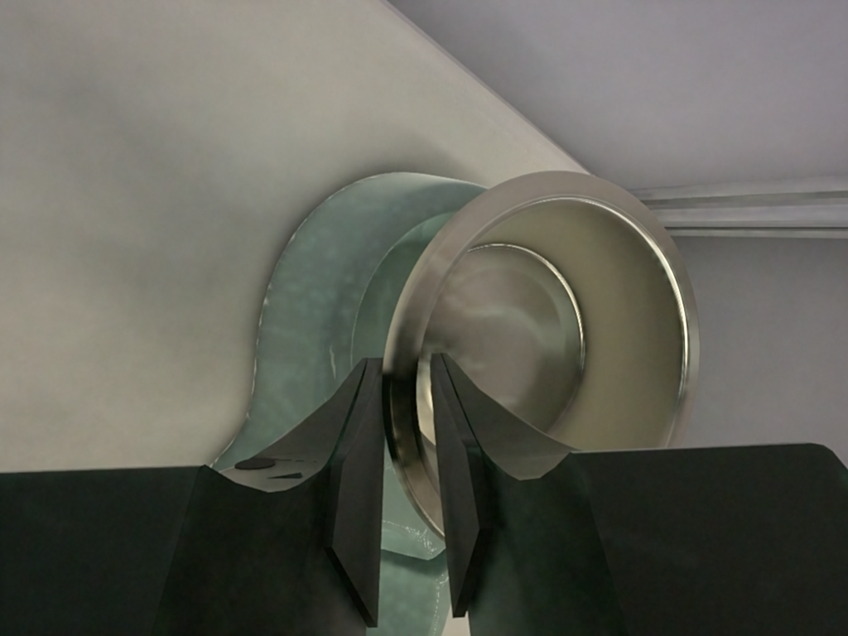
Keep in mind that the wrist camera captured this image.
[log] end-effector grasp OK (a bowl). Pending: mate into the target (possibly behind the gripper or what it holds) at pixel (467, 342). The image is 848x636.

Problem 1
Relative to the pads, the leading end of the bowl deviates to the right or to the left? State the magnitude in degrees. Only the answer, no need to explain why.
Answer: 24 deg left
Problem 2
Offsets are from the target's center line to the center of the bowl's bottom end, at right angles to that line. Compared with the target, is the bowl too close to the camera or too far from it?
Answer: Too close
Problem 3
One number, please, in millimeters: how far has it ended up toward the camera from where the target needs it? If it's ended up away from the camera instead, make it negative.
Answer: +9 mm
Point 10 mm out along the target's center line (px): [481, 346]
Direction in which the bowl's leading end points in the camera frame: [-0.43, -0.07, 0.90]
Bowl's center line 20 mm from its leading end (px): [527, 363]
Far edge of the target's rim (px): [545, 366]
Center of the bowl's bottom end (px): [497, 356]
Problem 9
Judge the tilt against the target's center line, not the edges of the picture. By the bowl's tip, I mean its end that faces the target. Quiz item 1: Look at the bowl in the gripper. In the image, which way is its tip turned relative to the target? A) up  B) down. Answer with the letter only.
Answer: B
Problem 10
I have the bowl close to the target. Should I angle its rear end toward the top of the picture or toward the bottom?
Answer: Bottom
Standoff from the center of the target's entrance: 30 mm
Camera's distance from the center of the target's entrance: 22.5 cm
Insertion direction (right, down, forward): [-0.59, -0.16, 0.79]
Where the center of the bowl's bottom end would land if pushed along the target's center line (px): [452, 342]
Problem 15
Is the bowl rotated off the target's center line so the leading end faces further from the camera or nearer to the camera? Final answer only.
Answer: Further
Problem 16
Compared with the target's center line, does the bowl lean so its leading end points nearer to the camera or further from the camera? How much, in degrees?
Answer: 12 deg further
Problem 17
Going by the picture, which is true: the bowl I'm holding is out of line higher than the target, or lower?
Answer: lower
